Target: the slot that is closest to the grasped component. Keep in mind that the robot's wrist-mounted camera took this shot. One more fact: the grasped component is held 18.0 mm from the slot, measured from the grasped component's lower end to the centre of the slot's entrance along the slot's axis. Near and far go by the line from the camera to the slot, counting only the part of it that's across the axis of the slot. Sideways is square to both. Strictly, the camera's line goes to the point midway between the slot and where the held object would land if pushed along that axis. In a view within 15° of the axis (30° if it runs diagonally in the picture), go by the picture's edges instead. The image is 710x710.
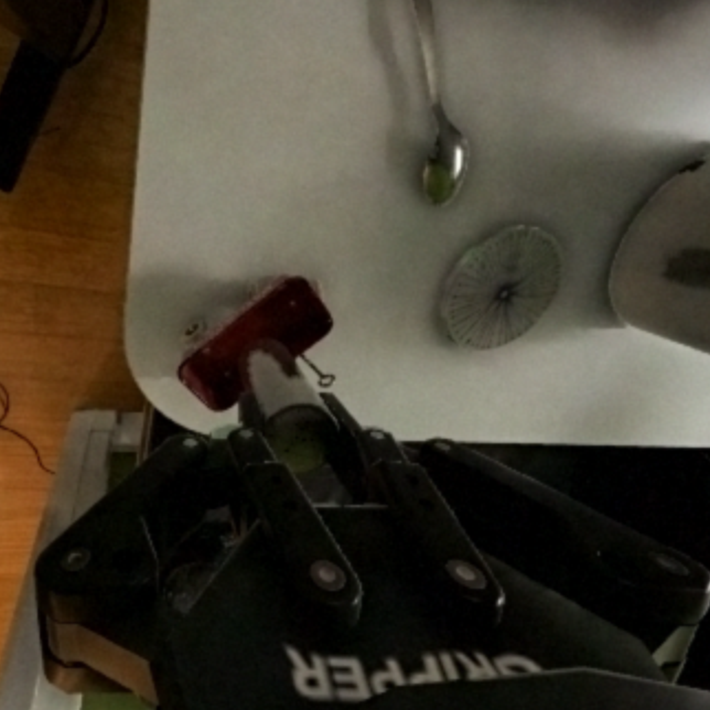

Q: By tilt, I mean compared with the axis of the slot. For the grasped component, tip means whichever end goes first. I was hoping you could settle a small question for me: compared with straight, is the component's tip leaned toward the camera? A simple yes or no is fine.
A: No
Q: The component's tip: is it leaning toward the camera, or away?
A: away
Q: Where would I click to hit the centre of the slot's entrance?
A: (256, 349)
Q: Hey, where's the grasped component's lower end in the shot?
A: (264, 362)
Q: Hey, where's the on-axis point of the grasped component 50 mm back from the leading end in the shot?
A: (282, 402)
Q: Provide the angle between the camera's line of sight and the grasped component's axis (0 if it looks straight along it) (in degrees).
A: 23°
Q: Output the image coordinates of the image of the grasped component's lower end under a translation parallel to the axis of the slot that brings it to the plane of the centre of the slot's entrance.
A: (256, 349)
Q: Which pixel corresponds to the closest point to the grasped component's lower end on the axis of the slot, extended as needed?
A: (264, 362)
